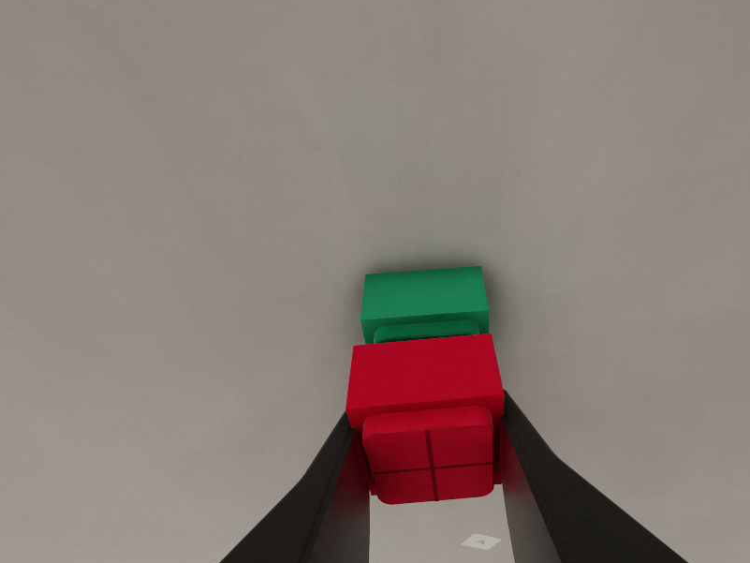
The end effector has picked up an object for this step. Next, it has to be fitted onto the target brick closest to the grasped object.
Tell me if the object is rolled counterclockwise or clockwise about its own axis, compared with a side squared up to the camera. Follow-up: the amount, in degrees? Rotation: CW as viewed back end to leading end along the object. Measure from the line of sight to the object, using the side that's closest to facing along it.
counterclockwise, 3 degrees
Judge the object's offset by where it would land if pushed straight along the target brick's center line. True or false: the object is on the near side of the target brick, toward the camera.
True
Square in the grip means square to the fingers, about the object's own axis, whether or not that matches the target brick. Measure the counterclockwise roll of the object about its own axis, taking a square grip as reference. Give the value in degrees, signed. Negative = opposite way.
0
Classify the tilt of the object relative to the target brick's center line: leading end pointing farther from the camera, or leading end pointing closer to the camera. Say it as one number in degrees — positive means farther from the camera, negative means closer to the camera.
3
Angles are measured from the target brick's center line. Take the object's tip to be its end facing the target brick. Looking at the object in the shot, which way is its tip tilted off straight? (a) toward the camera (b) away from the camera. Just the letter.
b
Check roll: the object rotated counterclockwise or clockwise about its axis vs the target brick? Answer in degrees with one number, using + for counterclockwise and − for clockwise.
1
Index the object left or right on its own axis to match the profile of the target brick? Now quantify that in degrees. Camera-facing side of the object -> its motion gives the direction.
right, 1 degree
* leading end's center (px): [428, 387]
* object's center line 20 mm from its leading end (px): [431, 452]
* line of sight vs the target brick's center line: 47 degrees
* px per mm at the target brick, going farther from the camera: 2.6
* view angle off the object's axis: 46 degrees
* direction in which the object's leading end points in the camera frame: [-0.06, -0.65, 0.76]
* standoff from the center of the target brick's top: 6 mm
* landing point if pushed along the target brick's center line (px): [427, 371]
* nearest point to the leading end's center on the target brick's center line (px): [430, 389]
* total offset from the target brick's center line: 1 mm
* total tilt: 3 degrees
